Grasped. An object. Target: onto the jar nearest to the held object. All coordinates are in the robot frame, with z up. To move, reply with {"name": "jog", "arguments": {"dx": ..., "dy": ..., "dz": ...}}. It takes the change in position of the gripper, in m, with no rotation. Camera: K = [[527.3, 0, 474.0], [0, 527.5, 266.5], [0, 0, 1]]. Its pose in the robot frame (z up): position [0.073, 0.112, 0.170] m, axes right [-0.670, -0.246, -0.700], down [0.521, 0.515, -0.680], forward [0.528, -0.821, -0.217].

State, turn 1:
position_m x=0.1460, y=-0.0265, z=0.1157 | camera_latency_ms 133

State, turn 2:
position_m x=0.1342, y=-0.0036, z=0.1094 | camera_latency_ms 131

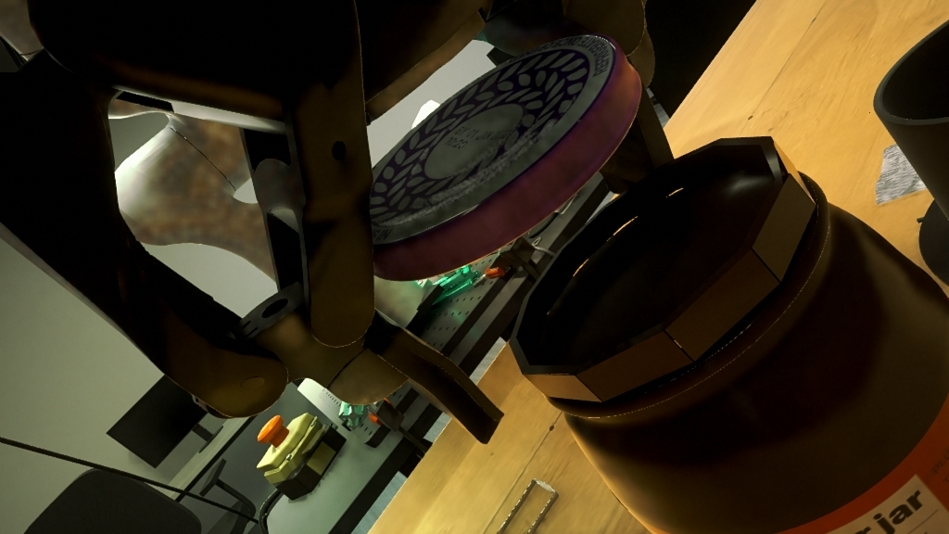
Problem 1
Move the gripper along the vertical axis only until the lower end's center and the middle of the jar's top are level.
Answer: {"name": "jog", "arguments": {"dx": 0.0000, "dy": 0.0000, "dz": -0.0280}}

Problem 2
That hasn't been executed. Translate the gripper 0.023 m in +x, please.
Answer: {"name": "jog", "arguments": {"dx": 0.0230, "dy": 0.0000, "dz": 0.0000}}

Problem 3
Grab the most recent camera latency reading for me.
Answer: 131 ms
